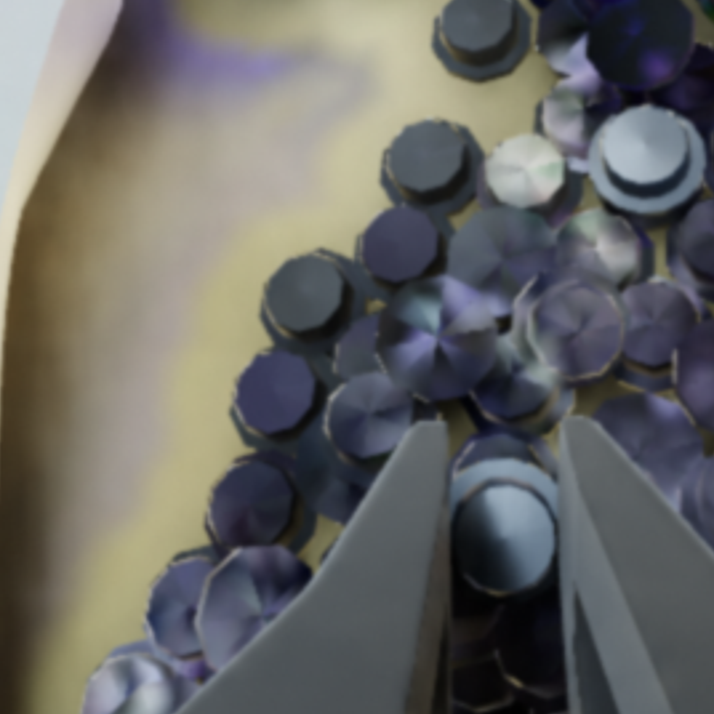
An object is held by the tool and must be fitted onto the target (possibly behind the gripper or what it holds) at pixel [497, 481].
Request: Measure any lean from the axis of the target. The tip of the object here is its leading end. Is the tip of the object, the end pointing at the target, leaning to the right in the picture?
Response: No
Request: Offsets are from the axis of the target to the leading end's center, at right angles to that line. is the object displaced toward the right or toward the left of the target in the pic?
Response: toward the right
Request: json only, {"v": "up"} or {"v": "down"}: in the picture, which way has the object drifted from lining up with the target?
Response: {"v": "down"}
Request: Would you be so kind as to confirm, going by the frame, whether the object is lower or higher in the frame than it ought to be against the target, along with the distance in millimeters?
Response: Lower, 5.7 mm
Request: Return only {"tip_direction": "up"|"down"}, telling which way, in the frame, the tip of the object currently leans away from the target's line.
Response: {"tip_direction": "up"}
